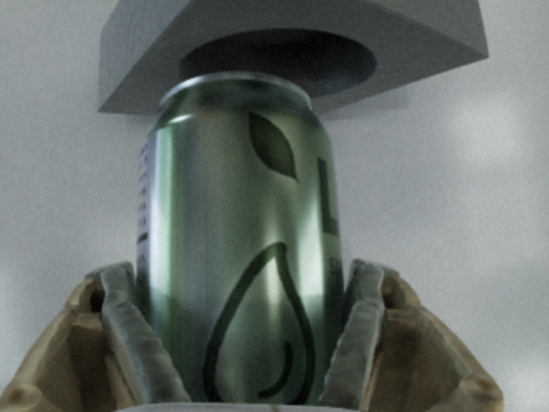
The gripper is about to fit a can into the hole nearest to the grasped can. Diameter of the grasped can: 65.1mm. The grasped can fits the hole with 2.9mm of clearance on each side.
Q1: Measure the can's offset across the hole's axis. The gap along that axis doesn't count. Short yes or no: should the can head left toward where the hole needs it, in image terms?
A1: No

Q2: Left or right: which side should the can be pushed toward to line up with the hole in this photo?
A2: right

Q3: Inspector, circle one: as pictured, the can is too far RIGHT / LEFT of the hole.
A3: Left

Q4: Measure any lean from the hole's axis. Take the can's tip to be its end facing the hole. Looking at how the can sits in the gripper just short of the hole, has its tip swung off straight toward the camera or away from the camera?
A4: Its tip has swung 11° away from the camera.

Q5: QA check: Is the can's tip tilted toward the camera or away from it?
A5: The tip is tilted 11° away from the camera.

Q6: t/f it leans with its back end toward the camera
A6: true
